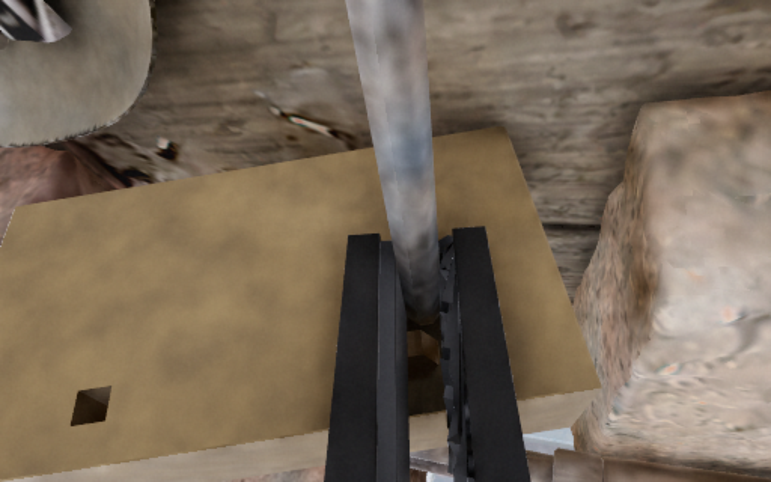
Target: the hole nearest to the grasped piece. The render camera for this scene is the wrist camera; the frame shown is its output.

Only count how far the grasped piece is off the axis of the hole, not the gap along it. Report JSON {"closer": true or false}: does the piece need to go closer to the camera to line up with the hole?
{"closer": true}

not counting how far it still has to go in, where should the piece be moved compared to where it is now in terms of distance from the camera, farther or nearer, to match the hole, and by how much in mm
nearer, 9 mm

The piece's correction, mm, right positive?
-4 mm

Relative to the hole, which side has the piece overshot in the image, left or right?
Right

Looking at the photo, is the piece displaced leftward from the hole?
No
